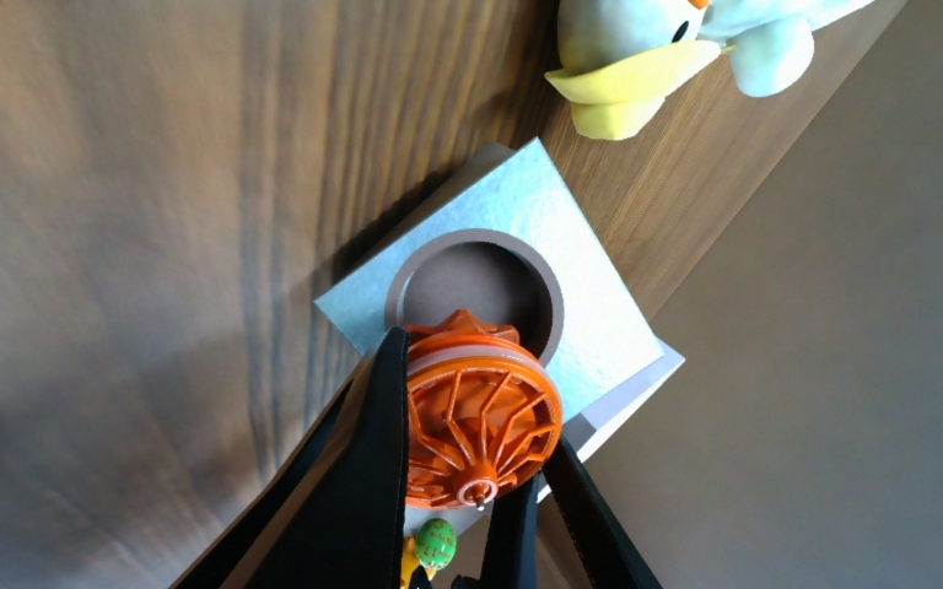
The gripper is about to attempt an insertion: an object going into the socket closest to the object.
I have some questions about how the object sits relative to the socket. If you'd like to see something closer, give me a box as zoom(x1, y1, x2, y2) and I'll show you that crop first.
zoom(250, 149, 690, 589)
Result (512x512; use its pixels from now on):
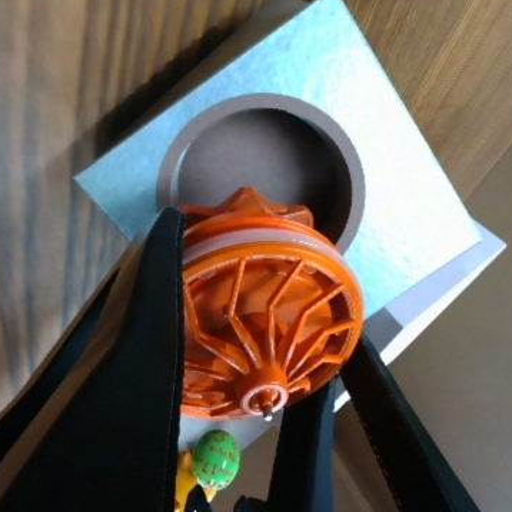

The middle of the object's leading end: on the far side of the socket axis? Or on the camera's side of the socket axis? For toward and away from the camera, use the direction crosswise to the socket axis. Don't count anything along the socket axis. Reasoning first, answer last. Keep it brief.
Leading end at (237, 270), socket at (263, 200)
Gap along the axis ≈ 14.1 mm
Pushed straight in, it lands at (236, 248)
Its miss has a component of 43.2 px away from the camera
Scale that way ≈ 3.07 px/mm
Offset = 43.2 / 3.07 = 14.1 mm
=> Far side

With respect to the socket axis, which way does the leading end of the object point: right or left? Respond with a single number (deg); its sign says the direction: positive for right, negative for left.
-5

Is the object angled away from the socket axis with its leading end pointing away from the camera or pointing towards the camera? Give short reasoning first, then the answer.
If it were straight, the object would be seen about 27° from end-on
It's seen about 40° from end-on
Its rear end leans 40 - 27 = 13° away from the camera, so its leading end points towards the camera
=> Towards

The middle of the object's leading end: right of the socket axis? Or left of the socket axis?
Left

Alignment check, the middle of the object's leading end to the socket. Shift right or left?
Right

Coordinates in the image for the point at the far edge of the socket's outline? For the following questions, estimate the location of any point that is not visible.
(275, 282)

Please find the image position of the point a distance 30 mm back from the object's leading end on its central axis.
(258, 370)

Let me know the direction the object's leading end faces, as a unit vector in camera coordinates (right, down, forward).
[-0.19, -0.40, 0.90]

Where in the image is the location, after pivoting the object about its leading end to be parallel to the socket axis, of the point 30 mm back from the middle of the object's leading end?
(240, 346)
